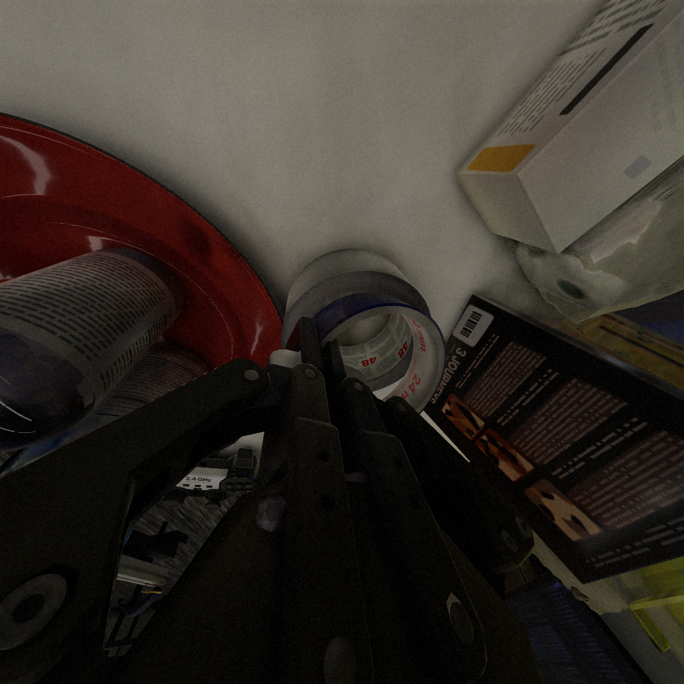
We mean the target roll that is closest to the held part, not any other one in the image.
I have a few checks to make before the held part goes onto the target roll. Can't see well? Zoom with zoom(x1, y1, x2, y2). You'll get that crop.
zoom(210, 230, 510, 530)
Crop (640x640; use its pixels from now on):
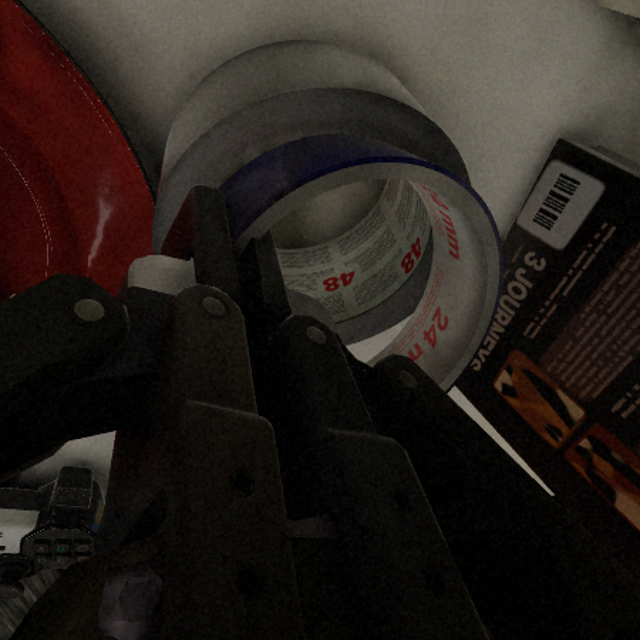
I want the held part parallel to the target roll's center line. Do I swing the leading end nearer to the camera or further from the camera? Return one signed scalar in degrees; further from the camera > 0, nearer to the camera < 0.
-8
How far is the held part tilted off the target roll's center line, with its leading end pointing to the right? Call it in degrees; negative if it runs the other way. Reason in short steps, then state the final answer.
Leading end at (321, 280)
20 mm back along its center line: (352, 315)
If it were straight, that would be at (334, 330)
The difference has a component of 20.6 px to the right
At about 3.83 px/mm, that's 20.6 / 3.83 = 5.4 mm
Its rear end leans asin(5.4 / 20) = 16° that way, so its leading end points to the left
Final answer: -16
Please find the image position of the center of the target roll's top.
(315, 244)
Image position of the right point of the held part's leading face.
(446, 226)
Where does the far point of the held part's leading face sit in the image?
(353, 382)
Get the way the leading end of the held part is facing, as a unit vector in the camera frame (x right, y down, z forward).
[-0.33, -0.38, 0.86]
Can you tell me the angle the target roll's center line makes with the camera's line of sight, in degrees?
38
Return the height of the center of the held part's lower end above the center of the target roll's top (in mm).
17.2
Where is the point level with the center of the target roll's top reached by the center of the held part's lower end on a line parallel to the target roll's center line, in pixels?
(312, 245)
